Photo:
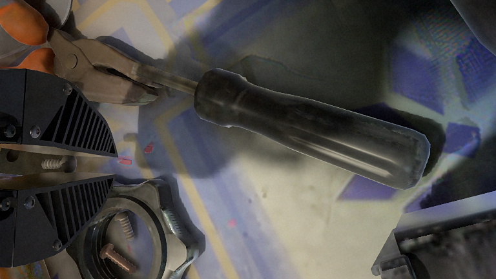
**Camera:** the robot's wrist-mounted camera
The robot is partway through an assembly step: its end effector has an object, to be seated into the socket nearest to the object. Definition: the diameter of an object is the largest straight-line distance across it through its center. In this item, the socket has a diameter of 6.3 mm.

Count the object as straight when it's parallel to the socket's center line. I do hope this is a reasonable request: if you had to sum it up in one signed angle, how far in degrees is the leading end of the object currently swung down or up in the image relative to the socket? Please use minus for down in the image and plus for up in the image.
-15°

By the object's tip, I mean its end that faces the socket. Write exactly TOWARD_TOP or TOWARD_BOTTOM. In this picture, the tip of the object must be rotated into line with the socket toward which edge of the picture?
TOWARD_TOP

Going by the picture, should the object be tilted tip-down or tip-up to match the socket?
tip-up

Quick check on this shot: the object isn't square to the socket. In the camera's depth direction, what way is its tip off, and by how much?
Toward the camera, 4°

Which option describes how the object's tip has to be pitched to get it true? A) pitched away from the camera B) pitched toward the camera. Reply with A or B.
A

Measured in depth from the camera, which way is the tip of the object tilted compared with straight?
Toward the camera

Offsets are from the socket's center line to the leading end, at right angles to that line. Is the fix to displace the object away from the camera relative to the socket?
Yes

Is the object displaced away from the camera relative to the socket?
No

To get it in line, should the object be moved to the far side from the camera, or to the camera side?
To the far side from the camera, 1 mm.
